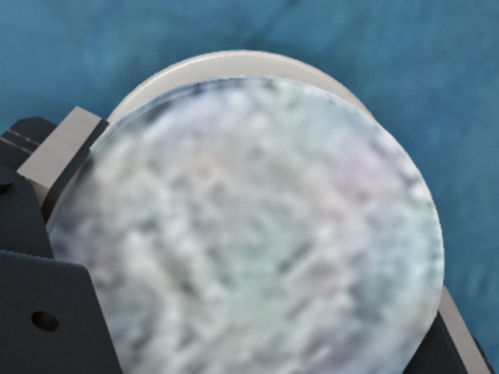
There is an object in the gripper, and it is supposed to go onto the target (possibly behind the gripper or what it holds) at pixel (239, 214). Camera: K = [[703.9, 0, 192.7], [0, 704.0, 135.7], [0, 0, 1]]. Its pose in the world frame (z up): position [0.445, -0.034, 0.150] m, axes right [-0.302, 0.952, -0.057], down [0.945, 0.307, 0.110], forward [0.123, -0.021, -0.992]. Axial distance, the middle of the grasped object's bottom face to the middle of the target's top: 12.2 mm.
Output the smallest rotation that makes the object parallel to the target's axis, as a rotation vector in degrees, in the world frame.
[3, -5, 0]
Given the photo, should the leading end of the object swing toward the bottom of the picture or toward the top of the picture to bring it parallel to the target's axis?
down
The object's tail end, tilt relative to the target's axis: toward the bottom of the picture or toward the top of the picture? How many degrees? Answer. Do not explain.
5° down
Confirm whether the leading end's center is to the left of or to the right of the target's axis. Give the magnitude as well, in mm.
1 mm right
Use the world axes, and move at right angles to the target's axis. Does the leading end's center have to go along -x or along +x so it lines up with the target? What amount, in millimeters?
5 mm -x
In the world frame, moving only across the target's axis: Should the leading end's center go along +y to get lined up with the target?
no
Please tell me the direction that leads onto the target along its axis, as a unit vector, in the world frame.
[0.00, 0.00, -1.00]
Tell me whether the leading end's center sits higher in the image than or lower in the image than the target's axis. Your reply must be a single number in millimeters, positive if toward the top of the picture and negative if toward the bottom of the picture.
-6
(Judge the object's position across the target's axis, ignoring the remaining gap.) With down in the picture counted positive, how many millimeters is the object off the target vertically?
6 mm
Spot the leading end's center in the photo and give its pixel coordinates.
(243, 264)
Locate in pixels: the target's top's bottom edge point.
(238, 372)
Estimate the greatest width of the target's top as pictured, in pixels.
331
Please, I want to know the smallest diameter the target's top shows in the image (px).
319
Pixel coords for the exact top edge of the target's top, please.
(240, 48)
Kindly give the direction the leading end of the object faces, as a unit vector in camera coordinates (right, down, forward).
[0.02, -0.21, 0.98]
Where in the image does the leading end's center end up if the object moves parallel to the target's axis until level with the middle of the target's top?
(242, 245)
